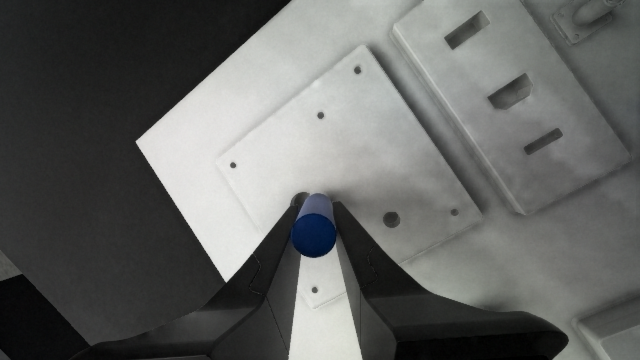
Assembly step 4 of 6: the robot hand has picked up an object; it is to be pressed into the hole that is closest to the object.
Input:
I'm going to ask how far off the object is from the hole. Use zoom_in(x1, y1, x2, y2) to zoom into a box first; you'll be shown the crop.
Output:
zoom_in(270, 140, 390, 260)
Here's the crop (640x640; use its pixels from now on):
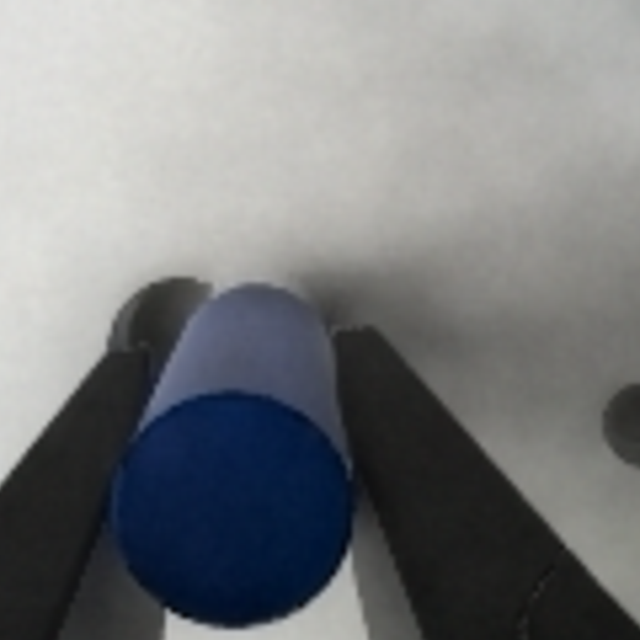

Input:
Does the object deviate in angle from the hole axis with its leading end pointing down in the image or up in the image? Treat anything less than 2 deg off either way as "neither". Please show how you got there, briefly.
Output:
Leading end at (255, 359)
30 mm back along its center line: (243, 435)
If it were straight, that would be at (181, 437)
The difference has a component of 3.1 px up in the image
At about 12.11 px/mm, that's 3.1 / 12.11 = 0.3 mm
Its tail end leans asin(0.3 / 30) = 1° that way, so its leading end points down in the image
=> neither

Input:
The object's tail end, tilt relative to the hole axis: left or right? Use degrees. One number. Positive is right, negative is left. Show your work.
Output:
Leading end at (255, 359)
30 mm back along its center line: (243, 435)
If it were straight, that would be at (181, 437)
The difference has a component of 60.9 px right
At about 12.07 px/mm, that's 60.9 / 12.07 = 5.0 mm
Its tail end leans asin(5.0 / 30) = 10° that way, so its leading end points left
=> 10
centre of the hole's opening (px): (183, 356)
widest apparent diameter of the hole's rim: 158 px
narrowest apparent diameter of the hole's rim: 148 px
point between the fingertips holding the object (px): (232, 384)
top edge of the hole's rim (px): (183, 277)
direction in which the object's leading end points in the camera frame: [0.02, -0.09, 1.00]
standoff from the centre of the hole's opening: 4.7 mm
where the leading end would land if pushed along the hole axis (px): (264, 350)
